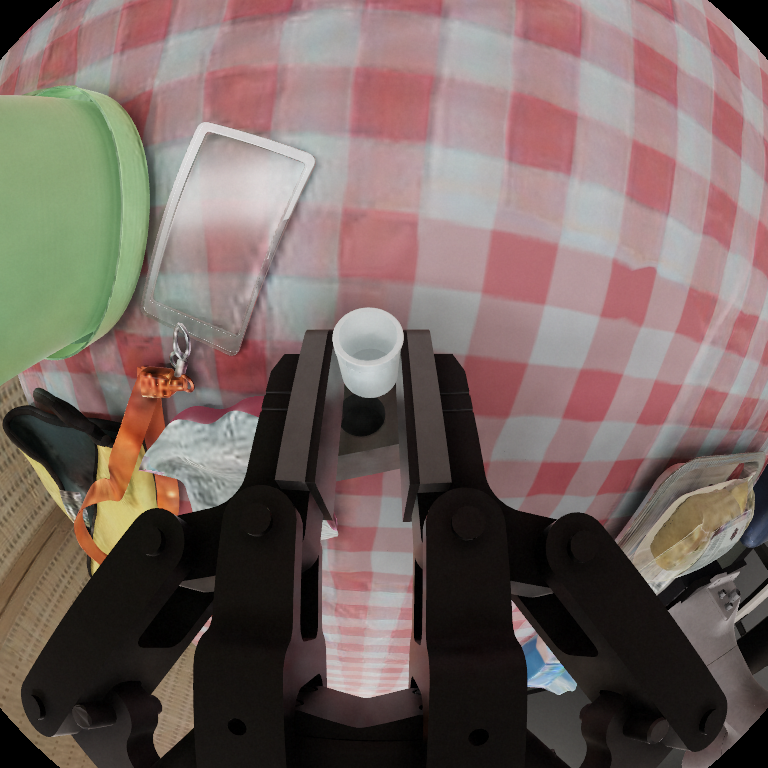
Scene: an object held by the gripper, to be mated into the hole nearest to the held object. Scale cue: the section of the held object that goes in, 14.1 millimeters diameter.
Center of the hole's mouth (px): (361, 414)
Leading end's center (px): (370, 373)
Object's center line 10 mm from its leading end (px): (369, 353)
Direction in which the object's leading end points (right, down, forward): [-0.01, 0.43, 0.90]
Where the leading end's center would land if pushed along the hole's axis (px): (373, 419)
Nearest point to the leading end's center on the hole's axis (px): (354, 367)

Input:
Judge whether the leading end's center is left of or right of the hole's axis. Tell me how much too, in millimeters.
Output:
3.6 mm right

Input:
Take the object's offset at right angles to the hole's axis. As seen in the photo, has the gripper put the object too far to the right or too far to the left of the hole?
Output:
It has put it too far to the right.

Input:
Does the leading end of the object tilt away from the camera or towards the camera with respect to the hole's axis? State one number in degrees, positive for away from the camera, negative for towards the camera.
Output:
5

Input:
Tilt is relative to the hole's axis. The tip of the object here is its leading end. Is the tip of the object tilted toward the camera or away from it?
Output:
away

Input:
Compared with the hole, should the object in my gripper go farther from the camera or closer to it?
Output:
It should go farther from the camera.
